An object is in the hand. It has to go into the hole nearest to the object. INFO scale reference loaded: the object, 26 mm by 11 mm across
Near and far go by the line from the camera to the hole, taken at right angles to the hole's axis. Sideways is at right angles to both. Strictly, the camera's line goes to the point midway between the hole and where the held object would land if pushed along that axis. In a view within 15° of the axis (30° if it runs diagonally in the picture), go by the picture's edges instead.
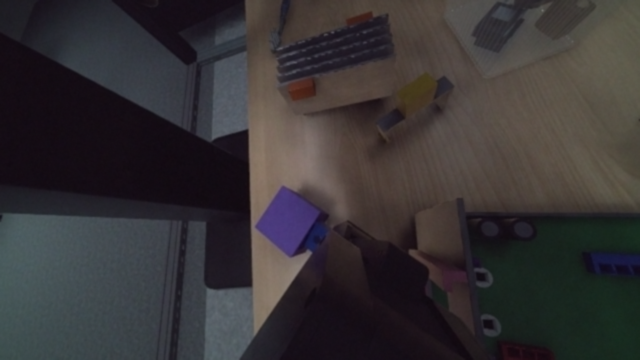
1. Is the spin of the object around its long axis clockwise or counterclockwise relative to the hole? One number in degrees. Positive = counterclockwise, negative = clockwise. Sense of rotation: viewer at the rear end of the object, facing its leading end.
14
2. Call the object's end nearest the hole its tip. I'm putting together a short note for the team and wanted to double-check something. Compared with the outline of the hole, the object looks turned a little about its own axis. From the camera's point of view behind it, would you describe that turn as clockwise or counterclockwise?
Counterclockwise
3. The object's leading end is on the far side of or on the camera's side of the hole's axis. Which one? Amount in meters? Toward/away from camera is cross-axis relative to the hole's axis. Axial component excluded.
Unclear from this view: probably between 0.0130 m to the camera's side and 0.0030 m to the far side. A closer look or another angle would help.
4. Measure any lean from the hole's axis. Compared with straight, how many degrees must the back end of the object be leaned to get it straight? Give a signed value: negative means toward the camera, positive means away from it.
+14°
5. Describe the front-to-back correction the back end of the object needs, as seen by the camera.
Leaning away from the camera
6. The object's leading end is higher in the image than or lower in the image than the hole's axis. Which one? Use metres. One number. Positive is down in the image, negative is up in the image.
-0.0037
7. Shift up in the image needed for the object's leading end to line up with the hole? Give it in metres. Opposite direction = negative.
-0.0037
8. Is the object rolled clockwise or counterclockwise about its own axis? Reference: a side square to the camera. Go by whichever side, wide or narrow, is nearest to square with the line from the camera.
counterclockwise
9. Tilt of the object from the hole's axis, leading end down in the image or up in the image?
up
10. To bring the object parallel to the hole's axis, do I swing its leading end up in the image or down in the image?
down
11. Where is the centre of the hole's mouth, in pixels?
[309, 235]
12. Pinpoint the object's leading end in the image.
[313, 233]
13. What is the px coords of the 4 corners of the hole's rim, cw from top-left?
[316, 220], [320, 221], [303, 248], [297, 249]
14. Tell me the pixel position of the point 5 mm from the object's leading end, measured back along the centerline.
[317, 236]
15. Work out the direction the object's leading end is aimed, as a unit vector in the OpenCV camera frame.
[-0.69, -0.44, 0.57]
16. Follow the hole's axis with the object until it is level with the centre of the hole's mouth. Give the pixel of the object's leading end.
[312, 231]
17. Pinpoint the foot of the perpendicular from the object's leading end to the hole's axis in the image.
[311, 236]
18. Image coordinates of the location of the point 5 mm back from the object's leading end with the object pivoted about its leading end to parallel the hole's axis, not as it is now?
[317, 236]
